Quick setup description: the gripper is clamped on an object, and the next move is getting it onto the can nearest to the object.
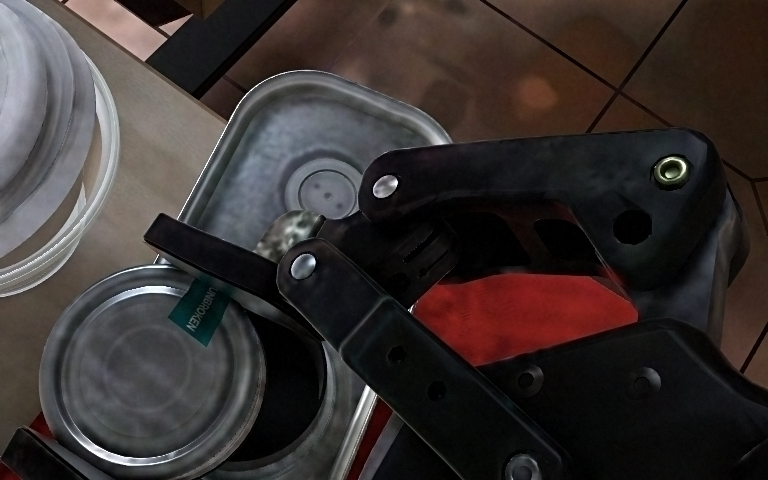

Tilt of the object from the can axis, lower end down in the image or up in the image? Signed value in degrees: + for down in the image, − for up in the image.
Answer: -3
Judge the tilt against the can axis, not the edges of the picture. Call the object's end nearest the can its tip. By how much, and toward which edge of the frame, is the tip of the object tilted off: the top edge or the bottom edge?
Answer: 3° toward the top edge
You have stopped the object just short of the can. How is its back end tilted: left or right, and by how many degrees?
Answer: Left, 10°
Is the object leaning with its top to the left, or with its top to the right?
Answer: Top to the left
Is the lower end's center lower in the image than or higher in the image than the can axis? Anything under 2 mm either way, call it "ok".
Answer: Lower
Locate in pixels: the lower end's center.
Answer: (164, 381)
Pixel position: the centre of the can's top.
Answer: (238, 372)
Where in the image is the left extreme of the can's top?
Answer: (147, 369)
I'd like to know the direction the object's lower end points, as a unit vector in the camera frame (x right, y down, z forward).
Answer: [0.05, 0.33, 0.94]
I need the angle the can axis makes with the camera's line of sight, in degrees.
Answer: 15
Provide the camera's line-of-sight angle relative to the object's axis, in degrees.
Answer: 19
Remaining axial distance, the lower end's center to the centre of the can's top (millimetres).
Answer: Hard to tell when looking along the axis: roughly 1 to 24 mm. A side view would help.
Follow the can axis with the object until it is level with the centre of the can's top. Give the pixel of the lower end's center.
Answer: (166, 387)
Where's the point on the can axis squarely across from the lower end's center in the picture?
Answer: (238, 365)
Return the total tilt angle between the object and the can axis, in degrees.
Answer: 10
